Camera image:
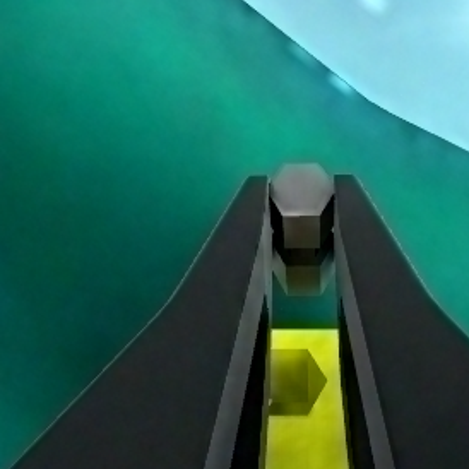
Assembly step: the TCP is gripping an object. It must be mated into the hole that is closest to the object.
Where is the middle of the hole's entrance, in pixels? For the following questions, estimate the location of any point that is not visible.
[287, 380]
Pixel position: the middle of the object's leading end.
[304, 270]
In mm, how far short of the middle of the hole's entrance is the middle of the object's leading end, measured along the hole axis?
22 mm
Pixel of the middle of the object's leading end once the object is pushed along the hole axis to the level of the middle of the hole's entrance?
[306, 382]
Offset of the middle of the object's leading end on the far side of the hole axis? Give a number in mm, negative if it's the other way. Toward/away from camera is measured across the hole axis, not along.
-1
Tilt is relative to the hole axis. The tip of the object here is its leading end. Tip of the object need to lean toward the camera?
Yes
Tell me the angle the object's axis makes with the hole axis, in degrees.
14.8°
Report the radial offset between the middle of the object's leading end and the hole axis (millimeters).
3 mm
